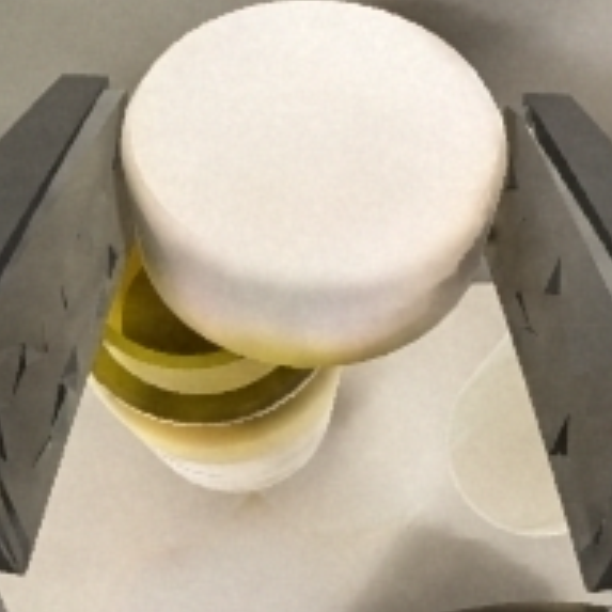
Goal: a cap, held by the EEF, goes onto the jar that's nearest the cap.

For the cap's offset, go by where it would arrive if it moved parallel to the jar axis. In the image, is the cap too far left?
No
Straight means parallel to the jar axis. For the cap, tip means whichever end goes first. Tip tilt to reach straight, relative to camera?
11° away from the camera.
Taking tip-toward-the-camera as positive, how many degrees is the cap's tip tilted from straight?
11 degrees
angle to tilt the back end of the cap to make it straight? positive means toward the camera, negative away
+11°
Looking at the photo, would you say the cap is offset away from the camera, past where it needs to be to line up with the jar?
No
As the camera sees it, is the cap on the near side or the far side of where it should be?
the near side
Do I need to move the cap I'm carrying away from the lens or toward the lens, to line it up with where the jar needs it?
I need to move it away from the lens.
